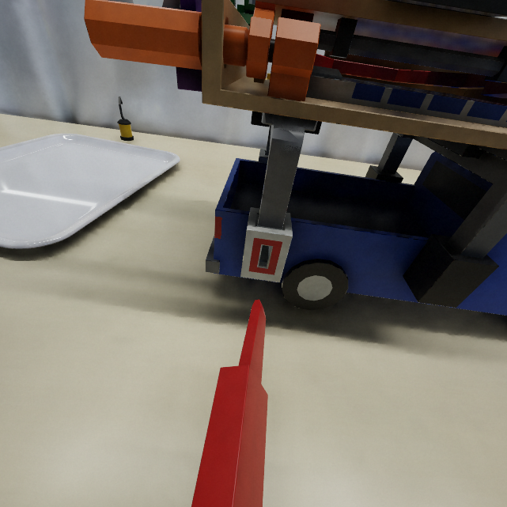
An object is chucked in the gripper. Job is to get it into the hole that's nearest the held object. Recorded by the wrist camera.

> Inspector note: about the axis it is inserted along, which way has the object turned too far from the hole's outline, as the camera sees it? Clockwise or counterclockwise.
counterclockwise
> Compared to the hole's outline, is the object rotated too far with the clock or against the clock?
against
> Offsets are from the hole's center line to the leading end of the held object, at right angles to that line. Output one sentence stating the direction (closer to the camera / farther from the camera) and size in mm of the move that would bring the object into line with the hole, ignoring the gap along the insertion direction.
Move it 2 mm closer to the camera.
